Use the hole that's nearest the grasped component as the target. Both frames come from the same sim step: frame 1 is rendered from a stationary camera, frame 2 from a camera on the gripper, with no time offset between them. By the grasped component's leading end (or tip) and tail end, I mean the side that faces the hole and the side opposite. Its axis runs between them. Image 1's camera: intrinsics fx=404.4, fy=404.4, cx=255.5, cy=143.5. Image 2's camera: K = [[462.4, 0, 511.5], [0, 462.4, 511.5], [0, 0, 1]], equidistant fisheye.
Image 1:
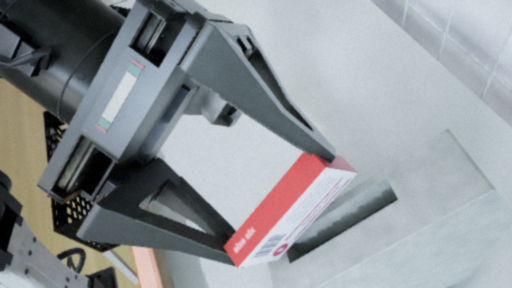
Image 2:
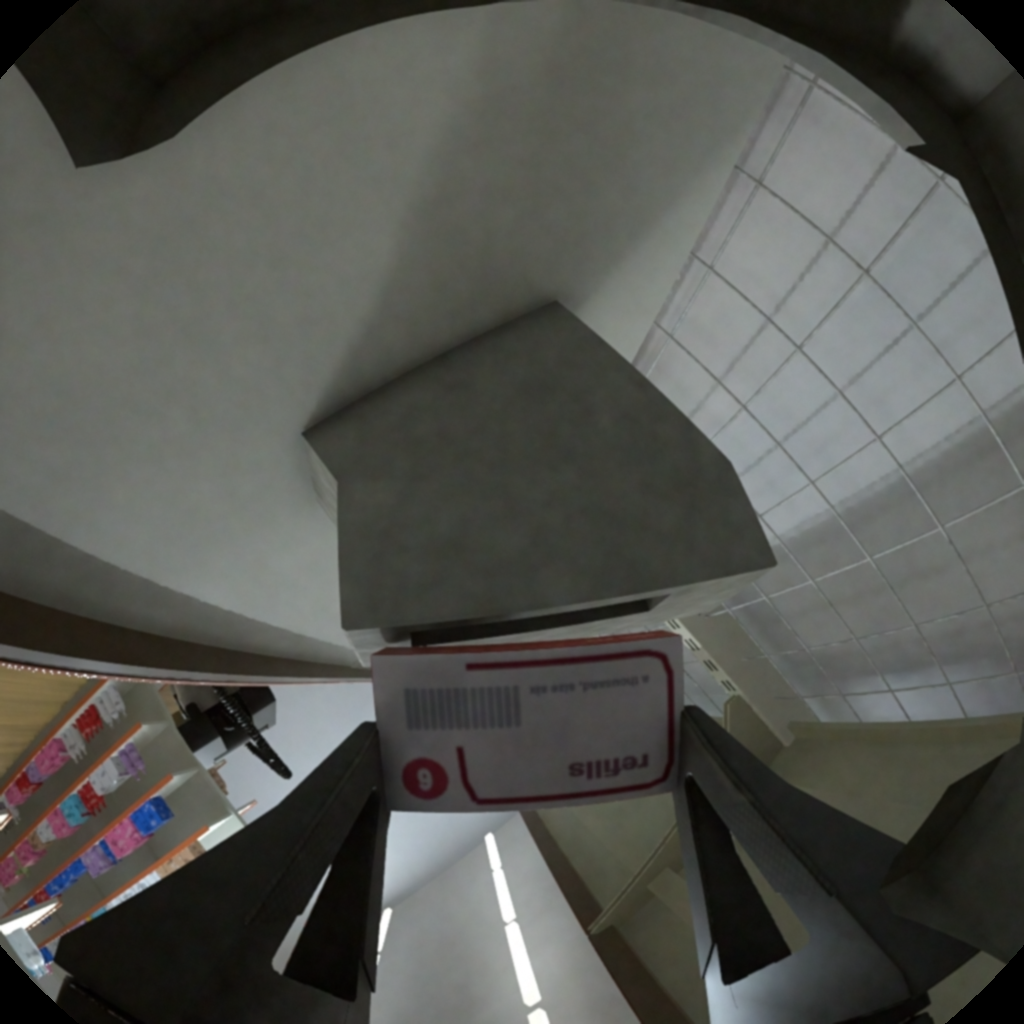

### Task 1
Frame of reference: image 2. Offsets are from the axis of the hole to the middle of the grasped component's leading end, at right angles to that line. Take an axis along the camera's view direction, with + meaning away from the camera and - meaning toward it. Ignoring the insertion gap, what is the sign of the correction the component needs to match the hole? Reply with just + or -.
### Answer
+
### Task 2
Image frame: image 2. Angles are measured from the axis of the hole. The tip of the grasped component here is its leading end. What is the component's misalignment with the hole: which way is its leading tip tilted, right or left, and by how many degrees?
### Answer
Right, 9 degrees
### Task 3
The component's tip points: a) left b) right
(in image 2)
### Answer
b
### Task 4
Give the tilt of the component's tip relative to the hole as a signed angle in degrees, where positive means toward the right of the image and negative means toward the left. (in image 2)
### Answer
+9°
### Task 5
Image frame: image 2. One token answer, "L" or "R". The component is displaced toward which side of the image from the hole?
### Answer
L
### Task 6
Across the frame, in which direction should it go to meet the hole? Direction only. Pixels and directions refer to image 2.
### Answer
right
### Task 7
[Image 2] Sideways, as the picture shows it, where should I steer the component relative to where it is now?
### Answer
Further right
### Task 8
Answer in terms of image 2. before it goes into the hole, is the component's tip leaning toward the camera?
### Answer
yes
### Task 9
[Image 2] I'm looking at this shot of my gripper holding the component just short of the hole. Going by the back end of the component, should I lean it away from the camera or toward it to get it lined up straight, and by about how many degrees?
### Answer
Toward the camera, 19°
